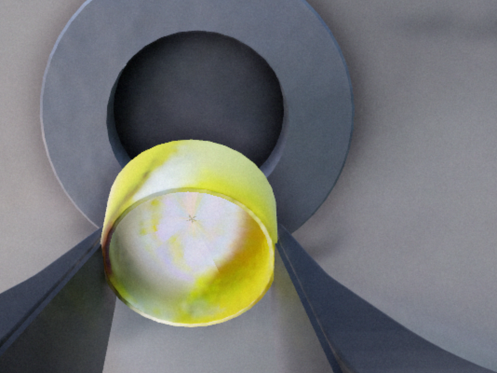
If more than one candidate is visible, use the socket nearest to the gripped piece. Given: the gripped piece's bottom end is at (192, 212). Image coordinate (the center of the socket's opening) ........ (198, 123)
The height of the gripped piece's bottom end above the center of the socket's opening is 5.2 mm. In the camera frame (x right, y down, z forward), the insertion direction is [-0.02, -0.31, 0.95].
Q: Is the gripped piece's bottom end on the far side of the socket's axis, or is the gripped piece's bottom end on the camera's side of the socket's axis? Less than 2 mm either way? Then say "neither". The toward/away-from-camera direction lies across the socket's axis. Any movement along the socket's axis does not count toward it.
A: far side
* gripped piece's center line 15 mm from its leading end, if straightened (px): (190, 240)

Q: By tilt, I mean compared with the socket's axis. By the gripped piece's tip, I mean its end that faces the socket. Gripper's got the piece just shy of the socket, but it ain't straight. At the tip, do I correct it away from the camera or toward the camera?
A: Away
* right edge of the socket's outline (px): (288, 130)
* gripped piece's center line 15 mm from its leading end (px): (189, 252)
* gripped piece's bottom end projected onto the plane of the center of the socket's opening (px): (193, 203)
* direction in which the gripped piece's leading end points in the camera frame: [-0.01, -0.49, 0.87]
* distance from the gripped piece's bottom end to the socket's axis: 19.8 mm
